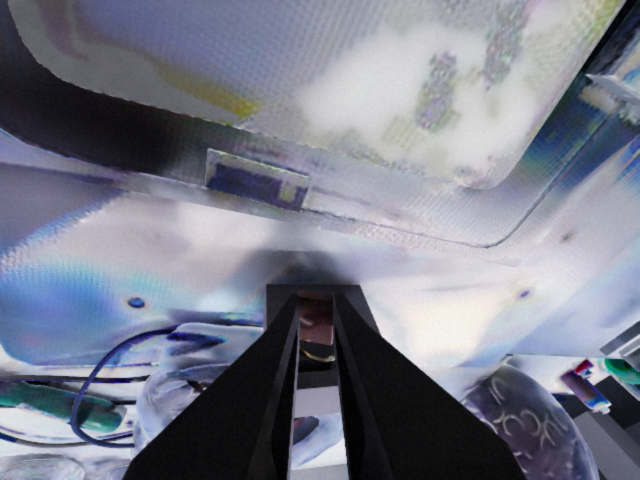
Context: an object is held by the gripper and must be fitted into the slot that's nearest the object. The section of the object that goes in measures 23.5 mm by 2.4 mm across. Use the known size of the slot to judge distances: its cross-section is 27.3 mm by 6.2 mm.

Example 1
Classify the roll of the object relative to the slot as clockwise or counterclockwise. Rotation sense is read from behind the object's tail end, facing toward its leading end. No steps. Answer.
Clockwise
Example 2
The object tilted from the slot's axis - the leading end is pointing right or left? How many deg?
Right, 11°
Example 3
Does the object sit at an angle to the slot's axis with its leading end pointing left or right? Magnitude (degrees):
Right, 11°
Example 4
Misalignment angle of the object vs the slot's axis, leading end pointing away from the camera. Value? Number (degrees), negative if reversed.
3
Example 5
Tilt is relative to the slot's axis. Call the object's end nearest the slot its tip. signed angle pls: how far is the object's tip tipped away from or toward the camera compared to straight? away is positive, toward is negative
+3°
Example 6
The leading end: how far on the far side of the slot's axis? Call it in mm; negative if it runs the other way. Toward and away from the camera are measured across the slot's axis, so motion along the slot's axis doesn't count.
3.8
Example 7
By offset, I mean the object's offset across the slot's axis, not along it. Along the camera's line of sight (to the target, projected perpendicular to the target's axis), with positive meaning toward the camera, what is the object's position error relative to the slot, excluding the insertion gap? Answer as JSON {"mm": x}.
{"mm": -3.8}
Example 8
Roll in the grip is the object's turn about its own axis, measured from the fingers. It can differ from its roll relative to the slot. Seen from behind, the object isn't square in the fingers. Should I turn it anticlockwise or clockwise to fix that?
anticlockwise
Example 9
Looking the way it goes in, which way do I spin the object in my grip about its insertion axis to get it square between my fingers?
Counterclockwise
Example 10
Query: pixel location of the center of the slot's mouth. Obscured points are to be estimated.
(308, 365)
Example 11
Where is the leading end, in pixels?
(317, 360)
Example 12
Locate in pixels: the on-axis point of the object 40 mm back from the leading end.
(315, 306)
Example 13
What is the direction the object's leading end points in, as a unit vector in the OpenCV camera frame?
[0.02, 0.83, 0.55]
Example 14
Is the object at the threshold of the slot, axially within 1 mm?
Yes
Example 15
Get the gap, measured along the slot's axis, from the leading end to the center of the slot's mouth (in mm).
0.7 mm
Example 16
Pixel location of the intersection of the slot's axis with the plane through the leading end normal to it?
(308, 365)
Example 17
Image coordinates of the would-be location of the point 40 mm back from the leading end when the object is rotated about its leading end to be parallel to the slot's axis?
(332, 307)
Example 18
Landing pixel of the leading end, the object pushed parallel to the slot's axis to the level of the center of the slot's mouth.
(317, 361)
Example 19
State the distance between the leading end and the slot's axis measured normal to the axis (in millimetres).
5.1 mm
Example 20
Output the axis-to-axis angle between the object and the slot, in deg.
11°
